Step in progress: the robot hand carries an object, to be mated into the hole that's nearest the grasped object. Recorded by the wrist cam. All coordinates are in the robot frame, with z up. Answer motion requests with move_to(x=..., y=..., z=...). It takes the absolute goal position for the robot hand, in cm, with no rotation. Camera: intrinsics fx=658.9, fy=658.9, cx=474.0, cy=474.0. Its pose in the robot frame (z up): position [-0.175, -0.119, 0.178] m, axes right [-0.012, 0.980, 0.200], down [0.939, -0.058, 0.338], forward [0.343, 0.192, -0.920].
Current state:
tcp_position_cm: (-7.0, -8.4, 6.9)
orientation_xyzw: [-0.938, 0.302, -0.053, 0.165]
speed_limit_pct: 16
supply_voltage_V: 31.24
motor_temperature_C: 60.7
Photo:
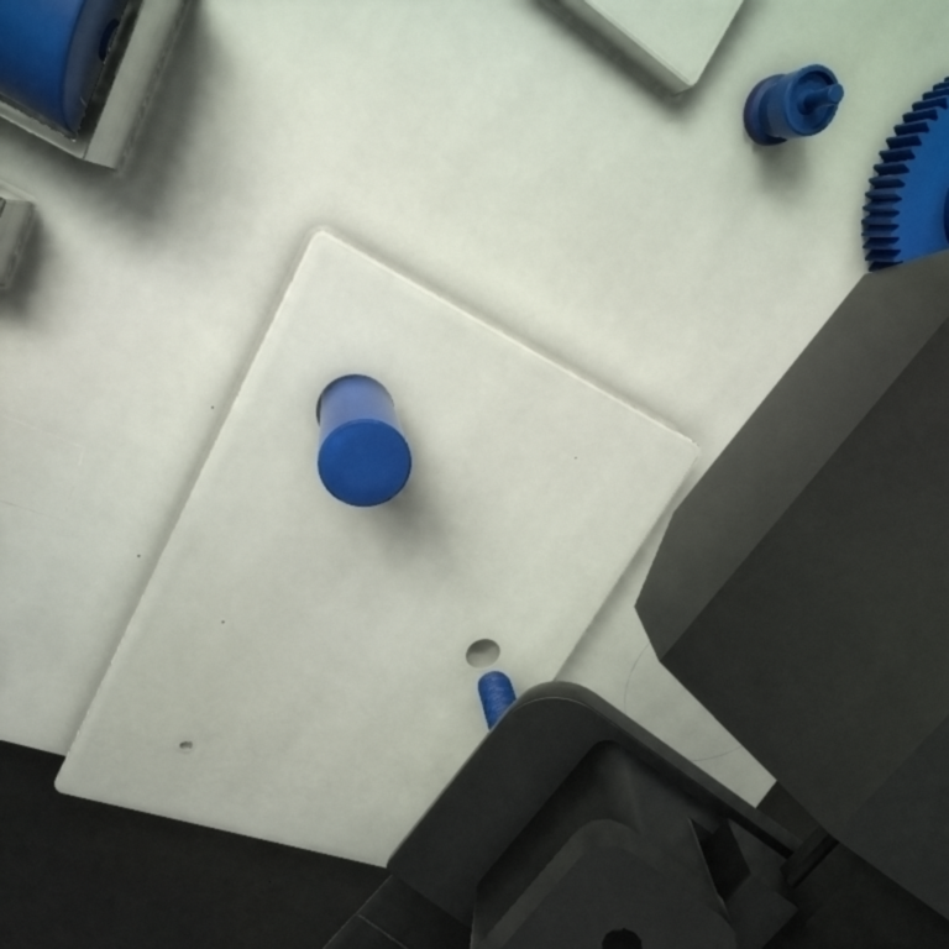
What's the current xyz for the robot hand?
(-7.0, -8.4, 6.9)
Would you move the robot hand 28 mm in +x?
move_to(x=-4.2, y=-8.4, z=6.9)
